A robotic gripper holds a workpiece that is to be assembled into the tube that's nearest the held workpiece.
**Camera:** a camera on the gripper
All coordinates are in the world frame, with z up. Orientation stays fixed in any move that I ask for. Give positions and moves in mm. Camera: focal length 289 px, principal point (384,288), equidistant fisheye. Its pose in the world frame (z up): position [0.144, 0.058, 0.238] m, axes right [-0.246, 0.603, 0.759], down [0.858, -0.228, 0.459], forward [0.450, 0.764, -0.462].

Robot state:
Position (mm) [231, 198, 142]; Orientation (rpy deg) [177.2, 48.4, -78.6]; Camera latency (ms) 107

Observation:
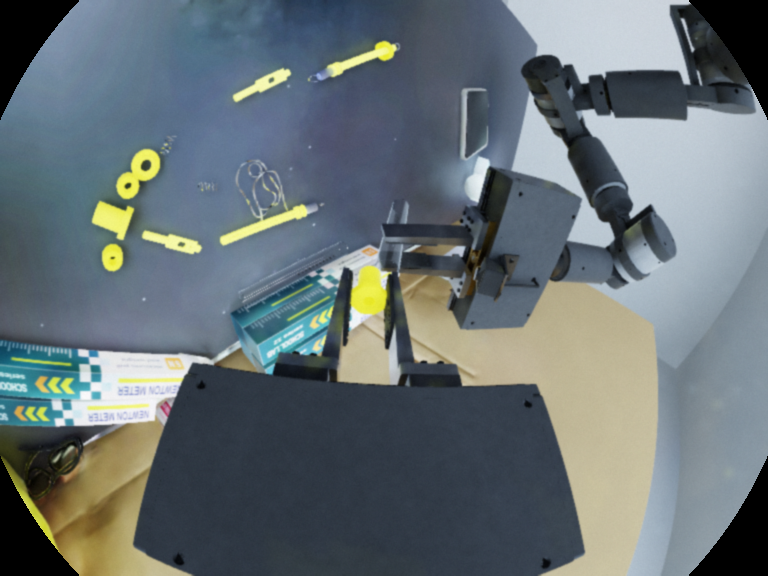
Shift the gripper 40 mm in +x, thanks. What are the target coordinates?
[271, 198, 142]
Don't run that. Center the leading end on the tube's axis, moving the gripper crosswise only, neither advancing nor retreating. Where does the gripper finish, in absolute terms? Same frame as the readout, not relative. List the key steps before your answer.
Now at [231, 198, 142]
Move by [-1, 6, 9]
x: 231 - 1 = 230
y: 198 + 6 = 204
z: 142 + 9 = 151
So: [230, 204, 151]
